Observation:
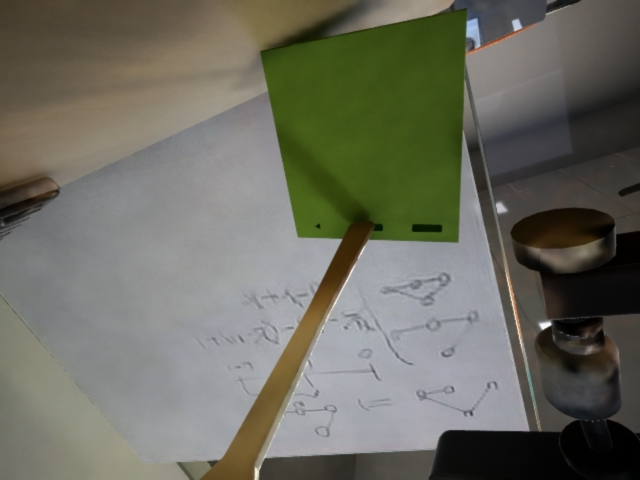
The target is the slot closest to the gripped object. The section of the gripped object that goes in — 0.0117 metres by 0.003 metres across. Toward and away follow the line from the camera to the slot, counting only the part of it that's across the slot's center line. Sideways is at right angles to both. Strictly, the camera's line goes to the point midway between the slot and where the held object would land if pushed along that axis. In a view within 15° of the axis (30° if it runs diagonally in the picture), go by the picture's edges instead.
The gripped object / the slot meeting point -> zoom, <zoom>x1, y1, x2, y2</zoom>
<zoom>310, 180, 410, 280</zoom>
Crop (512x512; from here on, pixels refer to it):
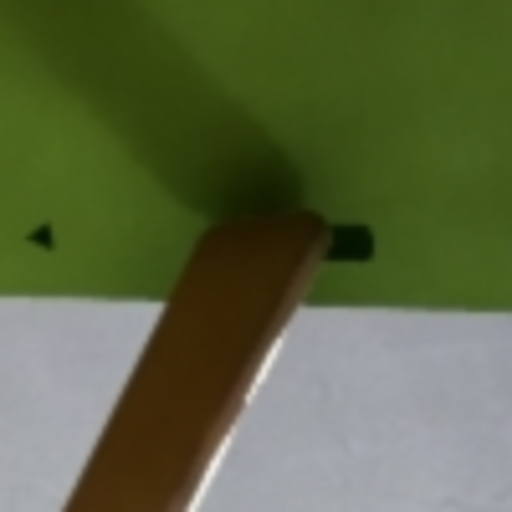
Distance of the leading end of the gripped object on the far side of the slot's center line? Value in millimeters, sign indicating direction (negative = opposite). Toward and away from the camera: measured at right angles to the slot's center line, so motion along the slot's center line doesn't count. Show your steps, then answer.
Leading end at (270, 226), slot at (302, 242)
Gap along the axis ≈ 1.2 mm
Pushed straight in, it lands at (274, 220)
Its miss has a component of 5.2 px closer to the camera
Scale that way ≈ 10.05 px/mm
Offset = 5.2 / 10.05 = 0.5 mm
=> -0.5
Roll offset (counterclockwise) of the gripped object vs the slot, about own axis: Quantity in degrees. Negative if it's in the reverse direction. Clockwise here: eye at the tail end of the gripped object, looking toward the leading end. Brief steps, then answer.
Across its leading end, its midline runs from (212, 235) to (330, 218)
Matched to the slot, that would run from (210, 226) to (332, 227)
So it's rolled about 10° counterclockwise
=> 10
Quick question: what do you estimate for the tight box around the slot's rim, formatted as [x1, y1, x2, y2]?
[234, 222, 373, 261]
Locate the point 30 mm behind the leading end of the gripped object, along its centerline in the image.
(174, 415)
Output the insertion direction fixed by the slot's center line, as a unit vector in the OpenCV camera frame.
[0.35, -0.47, 0.81]
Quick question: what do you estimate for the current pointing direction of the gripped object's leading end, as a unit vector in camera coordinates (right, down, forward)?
[0.33, -0.49, 0.80]
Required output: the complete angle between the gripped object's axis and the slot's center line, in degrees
2°
